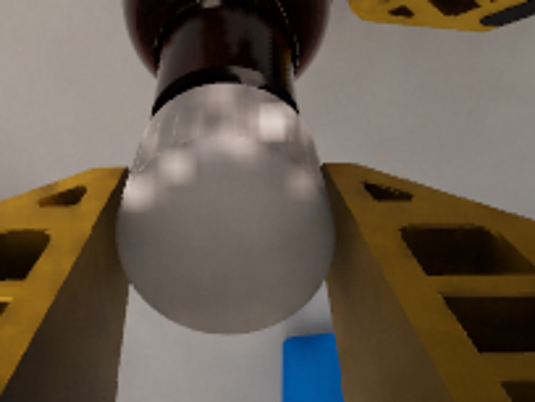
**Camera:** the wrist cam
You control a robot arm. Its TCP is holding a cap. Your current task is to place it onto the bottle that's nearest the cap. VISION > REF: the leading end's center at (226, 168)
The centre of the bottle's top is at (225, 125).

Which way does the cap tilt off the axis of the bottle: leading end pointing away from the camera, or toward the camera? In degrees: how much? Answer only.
away, 19°
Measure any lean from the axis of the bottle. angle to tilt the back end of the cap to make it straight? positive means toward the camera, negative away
-19°
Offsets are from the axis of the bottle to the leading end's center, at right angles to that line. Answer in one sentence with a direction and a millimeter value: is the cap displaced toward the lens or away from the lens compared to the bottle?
It is displaced 3 mm away from the lens.
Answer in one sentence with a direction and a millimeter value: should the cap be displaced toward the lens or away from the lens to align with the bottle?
It should be displaced 3 mm toward the lens.
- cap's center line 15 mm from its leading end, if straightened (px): (226, 250)
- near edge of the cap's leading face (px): (227, 82)
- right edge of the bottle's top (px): (300, 126)
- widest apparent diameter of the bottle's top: 150 px
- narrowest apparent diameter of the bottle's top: 111 px
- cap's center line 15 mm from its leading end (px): (225, 223)
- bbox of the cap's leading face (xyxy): [136, 82, 318, 249]
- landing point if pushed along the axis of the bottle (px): (227, 137)
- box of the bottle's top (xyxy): [150, 65, 300, 177]
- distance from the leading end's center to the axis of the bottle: 3 mm
